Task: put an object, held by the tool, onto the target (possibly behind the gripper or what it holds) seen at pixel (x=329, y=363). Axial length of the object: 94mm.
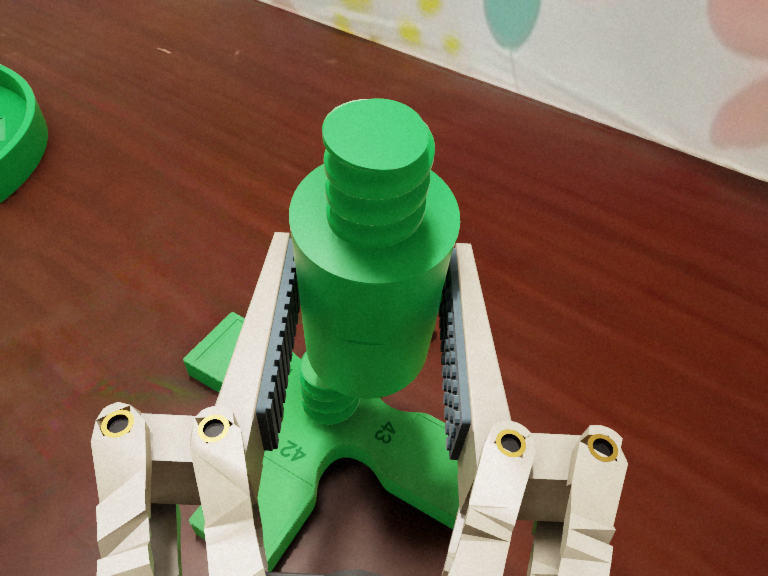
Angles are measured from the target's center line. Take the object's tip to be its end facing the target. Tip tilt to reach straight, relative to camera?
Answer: 9.5° toward the camera.
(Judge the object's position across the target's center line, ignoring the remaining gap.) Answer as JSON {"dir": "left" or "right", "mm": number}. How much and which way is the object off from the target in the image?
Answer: {"dir": "right", "mm": 13.8}
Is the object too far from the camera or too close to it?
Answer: Too close to the camera, by 5.6 mm.
